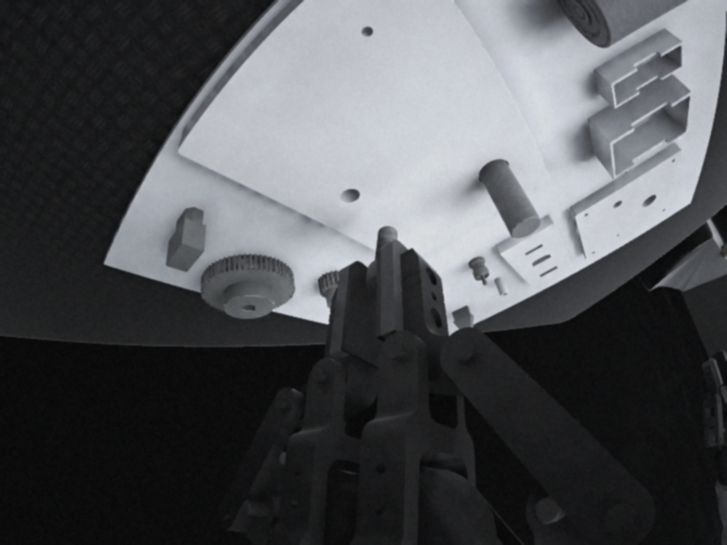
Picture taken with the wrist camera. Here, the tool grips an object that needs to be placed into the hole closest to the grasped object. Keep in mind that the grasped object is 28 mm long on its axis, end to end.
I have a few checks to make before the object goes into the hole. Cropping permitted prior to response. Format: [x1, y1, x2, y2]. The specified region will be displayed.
[320, 140, 440, 260]
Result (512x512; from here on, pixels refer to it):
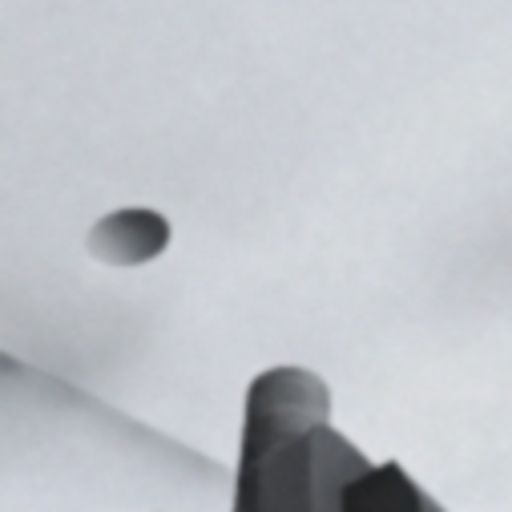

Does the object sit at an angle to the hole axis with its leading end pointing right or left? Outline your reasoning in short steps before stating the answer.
Leading end at x=289, y=396
10 mm back along its center line: x=282, y=470
If it were straight, that would be at x=315, y=481
The difference has a component of 29.2 px left
At about 10.91 px/mm, that's 29.2 / 10.91 = 2.7 mm
Its rear end leans asin(2.7 / 10) = 16° that way, so its leading end points right
Answer: right

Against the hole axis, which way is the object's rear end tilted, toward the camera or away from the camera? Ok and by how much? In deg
14° toward

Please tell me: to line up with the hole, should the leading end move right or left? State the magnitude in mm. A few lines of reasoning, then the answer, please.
Leading end at x=289, y=396, hole at x=127, y=239
Gap along the axis ≈ 25.3 mm
Pushed straight in, it lands at x=230, y=208
Its miss has a component of 107.2 px right
Scale that way ≈ 9.46 px/mm
Offset = 107.2 / 9.46 = 11.3 mm
Answer: 11.3 mm left
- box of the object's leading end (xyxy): [247, 365, 330, 426]
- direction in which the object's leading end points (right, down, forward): [0.11, -0.76, 0.64]
